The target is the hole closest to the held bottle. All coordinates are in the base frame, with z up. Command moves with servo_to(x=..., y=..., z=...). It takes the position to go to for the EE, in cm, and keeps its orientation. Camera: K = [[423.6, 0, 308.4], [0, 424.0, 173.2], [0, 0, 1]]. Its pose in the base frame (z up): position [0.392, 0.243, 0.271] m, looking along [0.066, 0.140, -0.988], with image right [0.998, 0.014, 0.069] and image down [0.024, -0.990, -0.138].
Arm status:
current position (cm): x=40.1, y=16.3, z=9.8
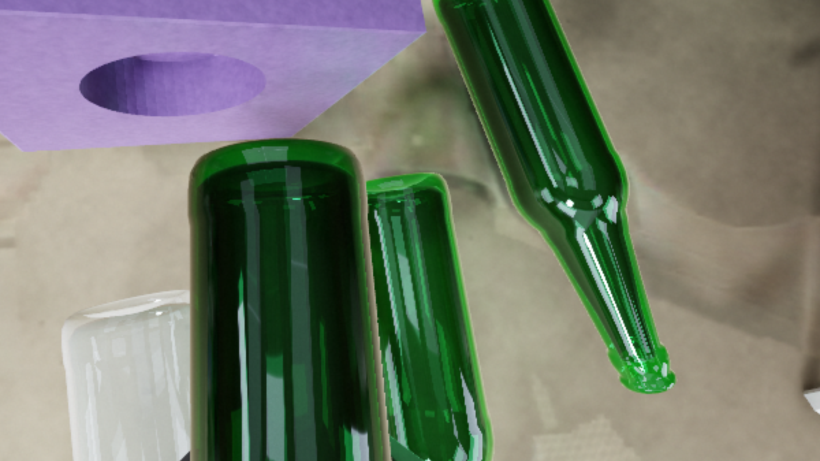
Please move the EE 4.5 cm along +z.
servo_to(x=40.1, y=16.3, z=14.3)
